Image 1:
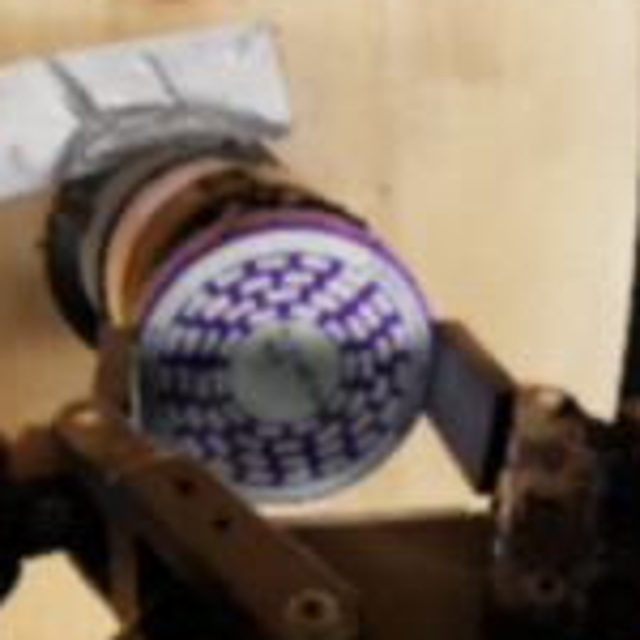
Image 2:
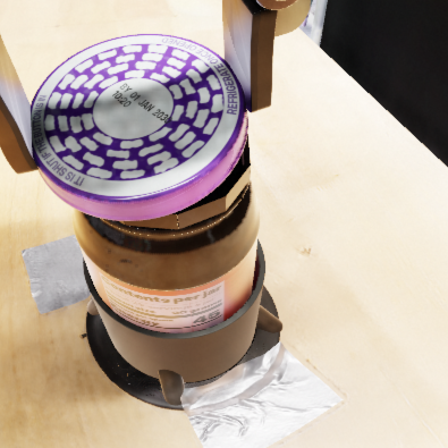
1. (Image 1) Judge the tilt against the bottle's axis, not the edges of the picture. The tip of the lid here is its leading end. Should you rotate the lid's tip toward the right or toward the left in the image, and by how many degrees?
Toward the left, 8.1°
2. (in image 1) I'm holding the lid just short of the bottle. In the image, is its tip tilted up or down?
Up
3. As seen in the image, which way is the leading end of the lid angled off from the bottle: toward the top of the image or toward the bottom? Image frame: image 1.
top
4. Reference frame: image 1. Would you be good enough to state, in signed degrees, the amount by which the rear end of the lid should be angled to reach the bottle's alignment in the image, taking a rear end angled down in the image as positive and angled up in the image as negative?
-9.0°
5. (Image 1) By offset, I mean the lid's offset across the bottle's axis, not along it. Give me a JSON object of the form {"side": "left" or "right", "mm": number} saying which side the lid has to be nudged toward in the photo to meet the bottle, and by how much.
{"side": "right", "mm": 7.3}
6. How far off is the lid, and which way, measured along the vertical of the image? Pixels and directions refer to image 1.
3.6 mm toward the bottom
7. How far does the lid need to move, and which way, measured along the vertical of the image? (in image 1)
3.6 mm toward the top
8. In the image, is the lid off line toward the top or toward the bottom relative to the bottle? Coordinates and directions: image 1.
Toward the bottom
